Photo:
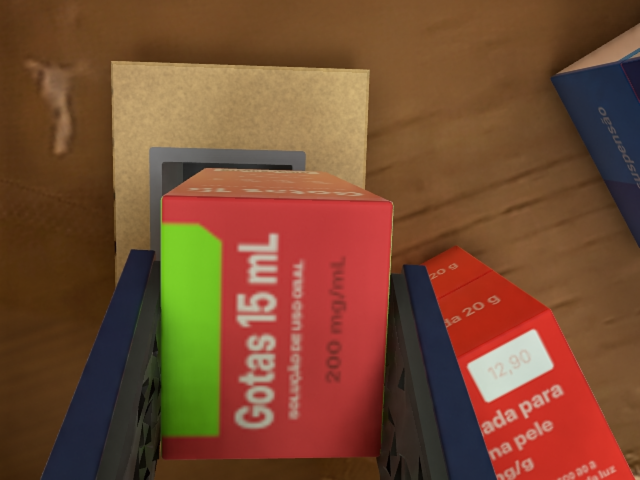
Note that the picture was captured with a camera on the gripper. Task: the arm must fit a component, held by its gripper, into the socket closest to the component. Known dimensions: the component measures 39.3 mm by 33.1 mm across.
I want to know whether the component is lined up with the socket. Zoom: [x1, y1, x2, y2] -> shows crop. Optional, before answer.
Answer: [50, 90, 430, 470]
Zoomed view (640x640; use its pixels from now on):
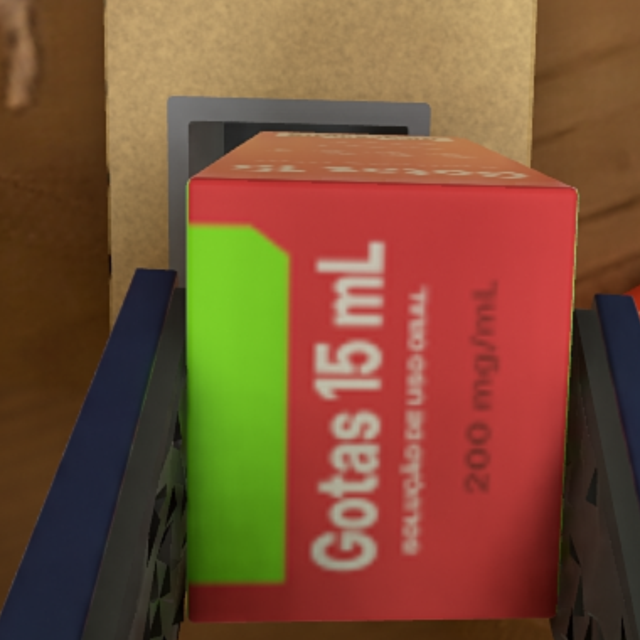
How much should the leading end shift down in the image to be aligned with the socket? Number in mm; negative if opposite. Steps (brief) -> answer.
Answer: Leading end at (361, 255), socket at (298, 250)
Gap along the axis ≈ 13.1 mm
Pushed straight in, it lands at (363, 243)
Its miss has a component of 6.2 px up in the image
Scale that way ≈ 5.7 px/mm
Offset = 6.2 / 5.7 = 1.1 mm
Final answer: 1.1
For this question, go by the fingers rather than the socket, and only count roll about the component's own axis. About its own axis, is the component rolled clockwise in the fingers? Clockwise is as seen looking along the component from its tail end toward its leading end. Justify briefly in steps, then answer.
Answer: Across its leading end, its midline runs from (257, 253) to (462, 257)
Square in the fingers, that would run from (257, 250) to (462, 261)
So it's rolled about 2° counterclockwise
Final answer: No
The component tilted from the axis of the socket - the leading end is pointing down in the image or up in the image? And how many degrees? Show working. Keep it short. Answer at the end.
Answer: Leading end at (361, 255)
50 mm back along its center line: (369, 319)
If it were straight, that would be at (346, 324)
The difference has a component of 4.3 px up in the image
At about 8.23 px/mm, that's 4.3 / 8.23 = 0.5 mm
Its tail end leans asin(0.5 / 50) = 1° that way, so its leading end points down in the image
Final answer: Down, 1 degree
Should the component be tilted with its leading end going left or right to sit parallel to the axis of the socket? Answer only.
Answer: Right
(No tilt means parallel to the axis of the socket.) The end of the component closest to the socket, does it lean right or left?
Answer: It leans left.
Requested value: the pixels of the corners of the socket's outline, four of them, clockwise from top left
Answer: (188, 120), (409, 126), (404, 374), (190, 371)
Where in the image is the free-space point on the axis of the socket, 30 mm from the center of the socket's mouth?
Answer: (280, 282)
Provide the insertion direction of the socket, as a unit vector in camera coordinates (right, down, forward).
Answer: [-0.05, -0.16, 0.99]
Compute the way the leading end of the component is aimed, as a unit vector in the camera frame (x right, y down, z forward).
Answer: [-0.10, -0.15, 0.98]
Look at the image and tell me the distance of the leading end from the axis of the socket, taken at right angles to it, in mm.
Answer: 11.3 mm
